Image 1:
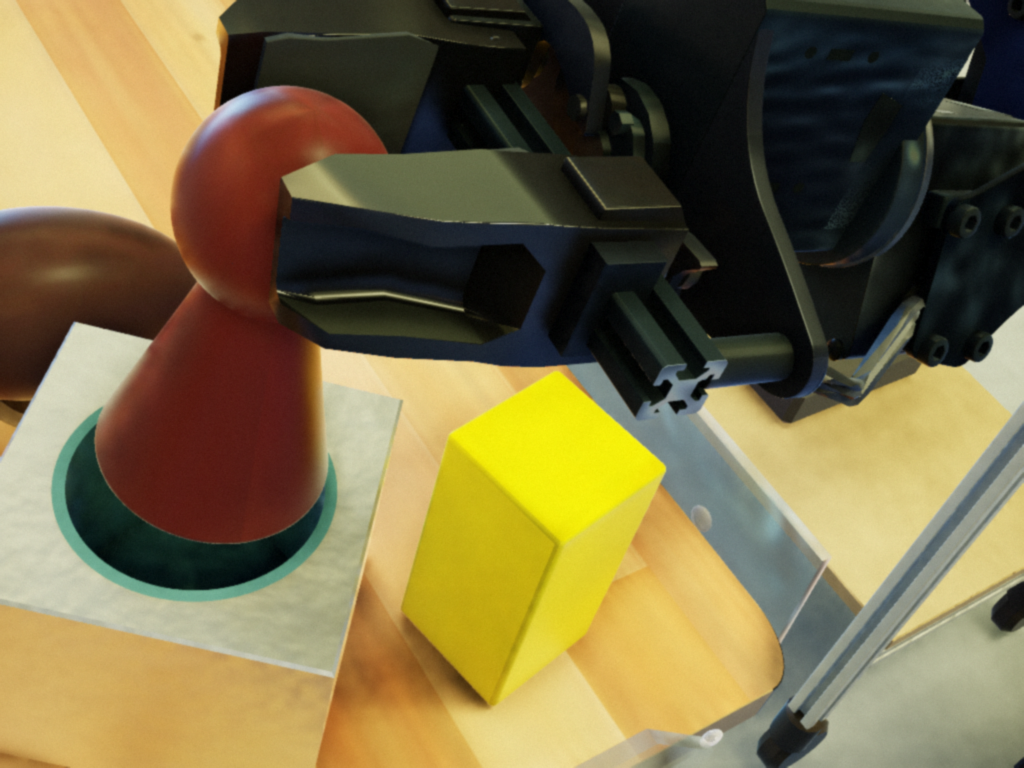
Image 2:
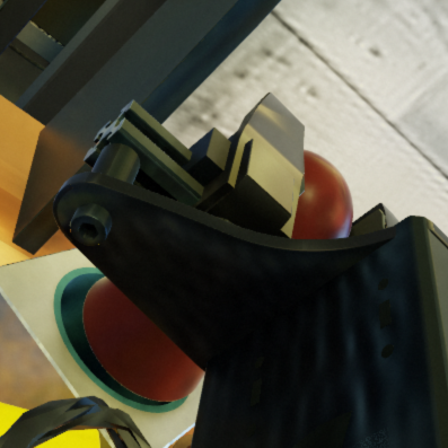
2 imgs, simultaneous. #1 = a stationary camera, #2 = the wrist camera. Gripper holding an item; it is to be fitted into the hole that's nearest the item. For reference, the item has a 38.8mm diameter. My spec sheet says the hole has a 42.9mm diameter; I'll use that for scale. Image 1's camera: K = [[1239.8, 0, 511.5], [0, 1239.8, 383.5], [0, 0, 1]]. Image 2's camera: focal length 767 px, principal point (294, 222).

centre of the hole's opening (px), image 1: (198, 483)
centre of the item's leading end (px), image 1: (214, 450)
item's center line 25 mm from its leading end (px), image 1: (242, 352)
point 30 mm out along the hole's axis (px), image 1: (205, 363)
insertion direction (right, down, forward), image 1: [-0.22, 0.67, 0.71]
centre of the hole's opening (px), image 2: (127, 336)
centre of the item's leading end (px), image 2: (144, 337)
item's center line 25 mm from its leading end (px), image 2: (203, 286)
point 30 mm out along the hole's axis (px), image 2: (201, 270)
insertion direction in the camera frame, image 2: [-0.71, 0.62, 0.33]
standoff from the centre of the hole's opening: 5.2 mm
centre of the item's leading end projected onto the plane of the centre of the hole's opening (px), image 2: (131, 348)
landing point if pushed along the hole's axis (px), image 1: (212, 469)
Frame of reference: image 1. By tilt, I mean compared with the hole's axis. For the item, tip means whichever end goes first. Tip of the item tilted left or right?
Left
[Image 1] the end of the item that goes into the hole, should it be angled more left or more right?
right
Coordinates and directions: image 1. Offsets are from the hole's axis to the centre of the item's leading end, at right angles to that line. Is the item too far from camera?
Yes
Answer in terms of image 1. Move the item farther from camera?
No
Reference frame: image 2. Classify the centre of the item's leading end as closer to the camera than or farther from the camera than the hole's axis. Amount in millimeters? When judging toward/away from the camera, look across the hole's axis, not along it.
2.0 mm closer
